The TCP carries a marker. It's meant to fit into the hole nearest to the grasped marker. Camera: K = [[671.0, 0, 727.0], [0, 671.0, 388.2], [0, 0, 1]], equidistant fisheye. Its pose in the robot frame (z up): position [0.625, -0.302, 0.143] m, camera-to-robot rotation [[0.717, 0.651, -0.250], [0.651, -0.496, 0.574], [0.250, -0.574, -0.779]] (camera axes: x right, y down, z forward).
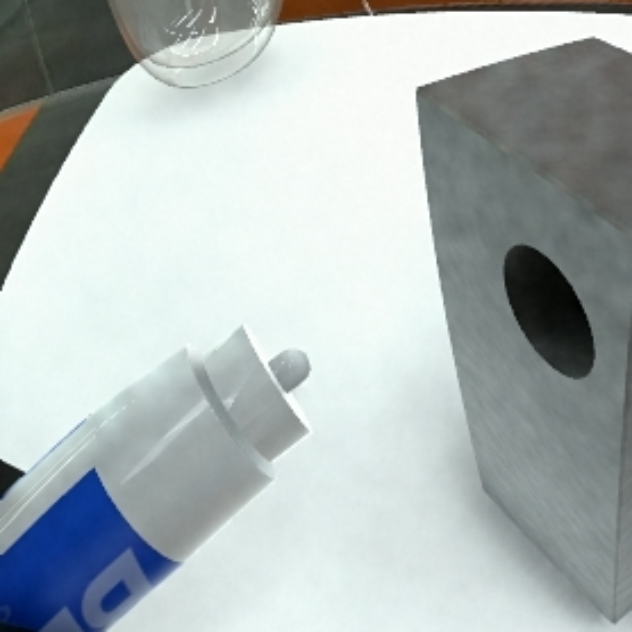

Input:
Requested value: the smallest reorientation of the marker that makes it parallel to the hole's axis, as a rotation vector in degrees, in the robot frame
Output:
[-9, 0, 1]

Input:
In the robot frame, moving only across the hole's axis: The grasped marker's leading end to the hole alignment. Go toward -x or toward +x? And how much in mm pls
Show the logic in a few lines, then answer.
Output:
Move toward the bottom of the picture ≈ 8.9 mm, along [0.80, 0.00, -0.60]
Move further from the camera ≈ 7.5 mm, along [-0.60, 0.00, -0.80]
x: 8.9 × 0.8 + 7.5 × -0.6 = 2.6 mm
Answer: 2.6 mm +x

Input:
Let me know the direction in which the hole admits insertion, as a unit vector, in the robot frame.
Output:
[0.00, 1.00, 0.00]

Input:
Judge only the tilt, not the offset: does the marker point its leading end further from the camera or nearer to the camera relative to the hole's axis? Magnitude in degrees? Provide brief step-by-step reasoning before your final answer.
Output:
If it were straight, the marker would be seen about 84° from end-on
It's seen about 91° from end-on
Its tail end leans 91 - 84 = 7° further from the camera, so its leading end points nearer to the camera
Answer: 7° nearer

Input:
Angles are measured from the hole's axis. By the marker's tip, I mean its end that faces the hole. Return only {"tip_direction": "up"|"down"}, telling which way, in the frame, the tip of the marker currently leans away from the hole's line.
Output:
{"tip_direction": "up"}

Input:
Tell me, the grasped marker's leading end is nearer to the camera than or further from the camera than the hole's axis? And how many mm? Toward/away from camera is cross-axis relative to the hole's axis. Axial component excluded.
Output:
7.5 mm nearer

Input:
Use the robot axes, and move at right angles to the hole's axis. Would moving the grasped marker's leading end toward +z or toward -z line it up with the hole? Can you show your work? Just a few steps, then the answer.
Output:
Move toward the bottom of the picture ≈ 8.9 mm, along [0.80, 0.00, -0.60]
Move further from the camera ≈ 7.5 mm, along [-0.60, 0.00, -0.80]
z: 8.9 × -0.6 + 7.5 × -0.8 = -11.3 mm
Answer: -z

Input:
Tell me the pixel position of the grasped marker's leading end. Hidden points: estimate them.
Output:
(307, 356)

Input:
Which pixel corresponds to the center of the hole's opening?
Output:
(546, 313)

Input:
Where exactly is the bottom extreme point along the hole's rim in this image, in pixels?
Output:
(580, 378)

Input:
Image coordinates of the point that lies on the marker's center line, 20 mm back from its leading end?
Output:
(153, 475)

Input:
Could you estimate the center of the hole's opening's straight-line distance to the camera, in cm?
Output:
8.4 cm

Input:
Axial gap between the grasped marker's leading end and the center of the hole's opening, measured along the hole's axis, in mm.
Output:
28.9 mm

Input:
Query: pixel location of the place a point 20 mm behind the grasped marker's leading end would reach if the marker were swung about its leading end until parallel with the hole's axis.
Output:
(139, 464)

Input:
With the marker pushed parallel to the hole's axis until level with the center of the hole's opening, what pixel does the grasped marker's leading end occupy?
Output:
(537, 233)
